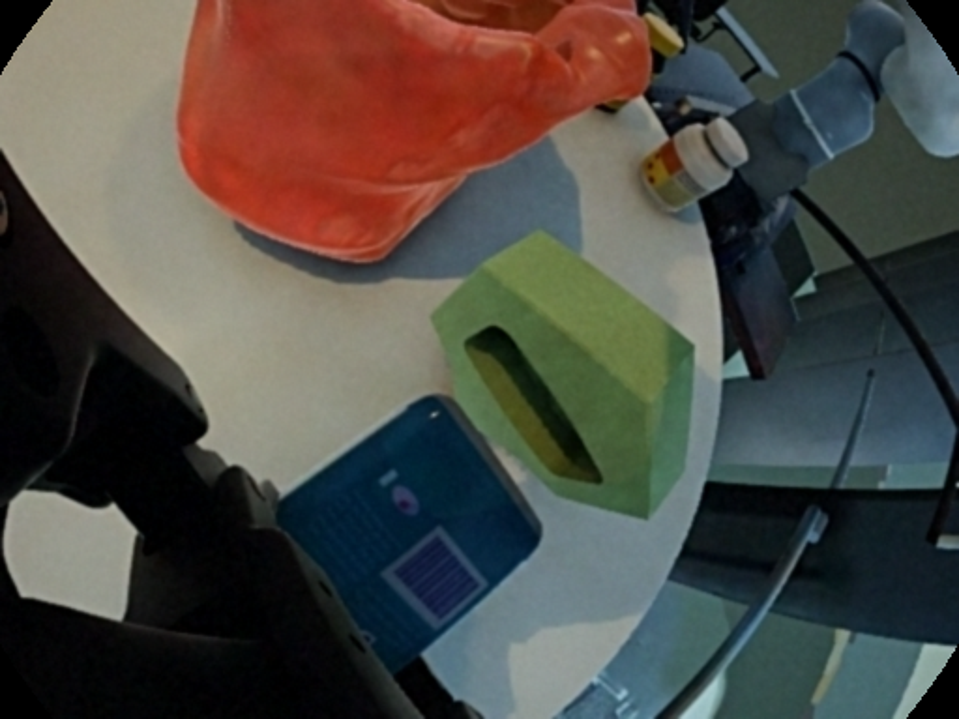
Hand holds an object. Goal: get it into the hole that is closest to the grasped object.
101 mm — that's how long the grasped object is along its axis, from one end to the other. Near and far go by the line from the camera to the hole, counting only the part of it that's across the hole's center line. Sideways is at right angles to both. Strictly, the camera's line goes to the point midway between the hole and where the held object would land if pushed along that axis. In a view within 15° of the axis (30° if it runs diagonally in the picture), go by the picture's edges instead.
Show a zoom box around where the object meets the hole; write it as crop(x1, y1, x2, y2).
crop(260, 250, 680, 670)
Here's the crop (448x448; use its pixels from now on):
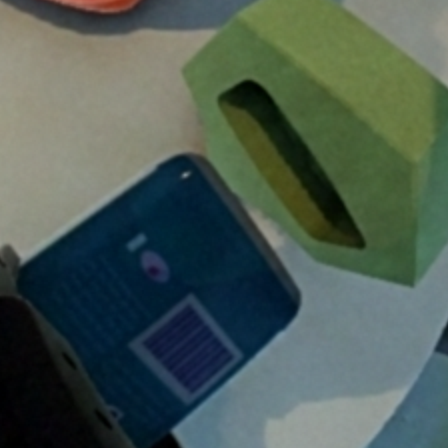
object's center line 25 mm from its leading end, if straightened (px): [171, 282]
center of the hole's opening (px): [287, 171]
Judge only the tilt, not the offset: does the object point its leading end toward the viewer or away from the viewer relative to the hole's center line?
away
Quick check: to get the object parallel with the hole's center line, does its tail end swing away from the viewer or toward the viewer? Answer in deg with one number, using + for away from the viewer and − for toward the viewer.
5
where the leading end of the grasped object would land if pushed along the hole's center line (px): [296, 175]
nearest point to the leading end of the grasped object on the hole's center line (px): [229, 222]
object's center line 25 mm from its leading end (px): [172, 282]
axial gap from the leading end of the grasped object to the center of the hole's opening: 25.4 mm
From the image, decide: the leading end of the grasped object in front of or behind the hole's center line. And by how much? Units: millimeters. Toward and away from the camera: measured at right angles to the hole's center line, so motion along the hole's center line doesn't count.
3.4 mm in front
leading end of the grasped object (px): [237, 227]
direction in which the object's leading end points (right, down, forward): [0.72, -0.52, 0.46]
